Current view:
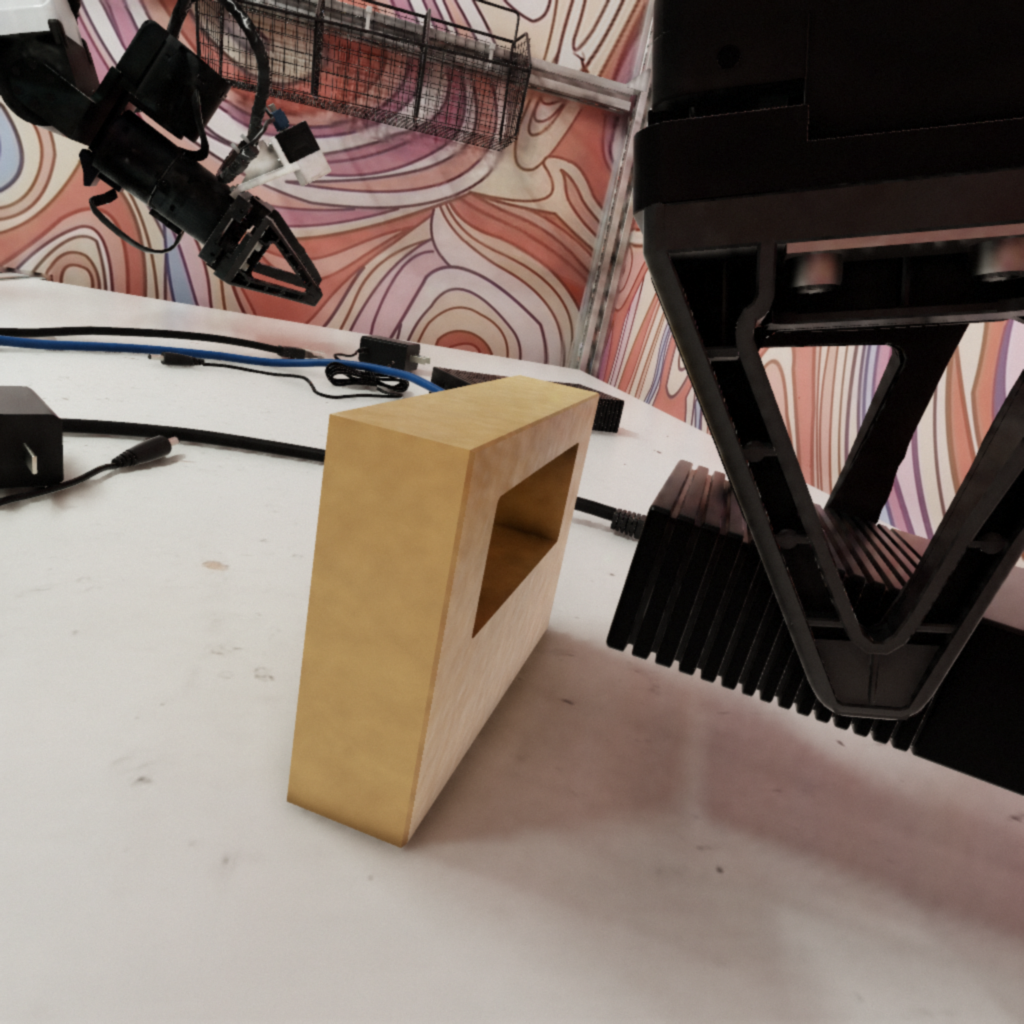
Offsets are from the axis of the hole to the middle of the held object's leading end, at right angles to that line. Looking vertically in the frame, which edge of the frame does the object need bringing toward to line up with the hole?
The bottom edge
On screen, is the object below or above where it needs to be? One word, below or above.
above
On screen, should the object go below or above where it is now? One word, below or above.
below
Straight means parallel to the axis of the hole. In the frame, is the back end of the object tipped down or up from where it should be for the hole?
down
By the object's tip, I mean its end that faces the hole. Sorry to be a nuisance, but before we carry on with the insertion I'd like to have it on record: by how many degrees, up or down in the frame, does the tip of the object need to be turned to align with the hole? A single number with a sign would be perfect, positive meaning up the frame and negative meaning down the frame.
-3°
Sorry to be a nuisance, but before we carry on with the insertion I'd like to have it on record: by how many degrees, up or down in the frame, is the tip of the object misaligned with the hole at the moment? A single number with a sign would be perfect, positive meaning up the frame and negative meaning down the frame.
+3°
